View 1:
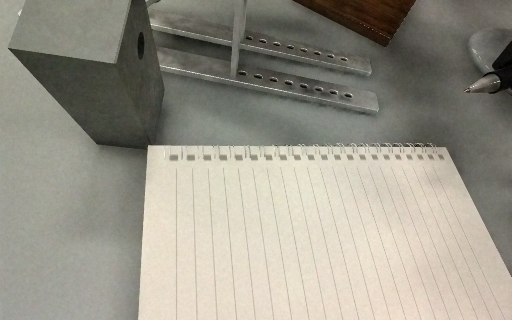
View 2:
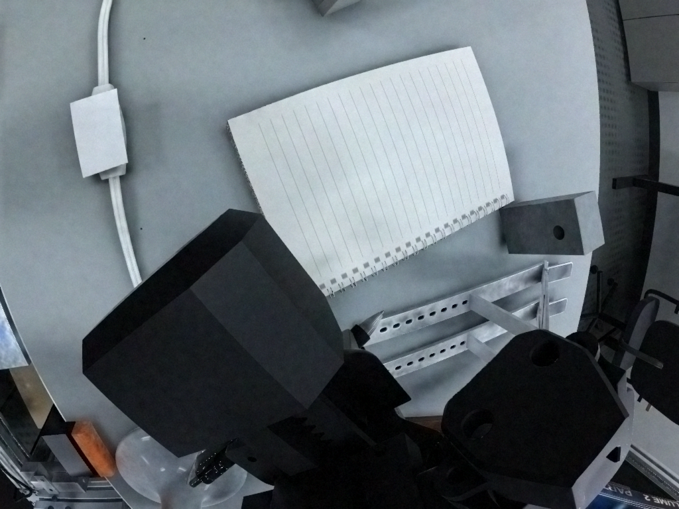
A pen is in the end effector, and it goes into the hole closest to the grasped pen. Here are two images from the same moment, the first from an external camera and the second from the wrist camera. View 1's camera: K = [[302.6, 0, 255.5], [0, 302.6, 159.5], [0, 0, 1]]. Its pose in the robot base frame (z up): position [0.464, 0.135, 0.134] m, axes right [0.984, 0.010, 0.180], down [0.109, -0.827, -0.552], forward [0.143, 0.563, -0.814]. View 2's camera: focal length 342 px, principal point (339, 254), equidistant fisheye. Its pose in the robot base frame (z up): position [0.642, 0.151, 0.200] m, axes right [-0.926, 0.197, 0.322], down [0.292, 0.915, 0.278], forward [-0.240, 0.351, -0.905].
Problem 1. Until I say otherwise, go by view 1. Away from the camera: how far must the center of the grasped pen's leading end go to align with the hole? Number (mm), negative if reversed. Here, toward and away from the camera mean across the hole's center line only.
-1
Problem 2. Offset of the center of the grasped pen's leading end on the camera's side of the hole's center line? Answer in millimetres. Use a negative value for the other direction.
-1
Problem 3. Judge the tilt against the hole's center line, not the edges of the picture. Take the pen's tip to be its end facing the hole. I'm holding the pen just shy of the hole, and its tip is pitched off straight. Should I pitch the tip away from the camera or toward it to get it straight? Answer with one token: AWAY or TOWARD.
AWAY
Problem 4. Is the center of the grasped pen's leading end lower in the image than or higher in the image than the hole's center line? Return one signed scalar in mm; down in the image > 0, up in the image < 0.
-2
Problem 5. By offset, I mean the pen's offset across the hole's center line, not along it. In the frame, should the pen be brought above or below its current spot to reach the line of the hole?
Below
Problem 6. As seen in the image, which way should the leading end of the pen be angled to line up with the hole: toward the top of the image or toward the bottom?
top
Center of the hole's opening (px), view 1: (141, 45)
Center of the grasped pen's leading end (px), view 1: (463, 91)
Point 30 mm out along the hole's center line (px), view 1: (212, 57)
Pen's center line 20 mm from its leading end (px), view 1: (496, 81)
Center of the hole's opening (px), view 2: (558, 232)
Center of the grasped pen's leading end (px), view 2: (384, 310)
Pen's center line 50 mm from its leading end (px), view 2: (318, 374)
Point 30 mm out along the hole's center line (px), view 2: (535, 243)
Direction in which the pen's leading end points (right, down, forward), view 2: [0.71, -0.64, 0.28]
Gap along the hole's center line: 154 mm
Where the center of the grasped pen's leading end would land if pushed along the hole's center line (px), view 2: (559, 235)
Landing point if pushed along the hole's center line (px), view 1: (141, 40)
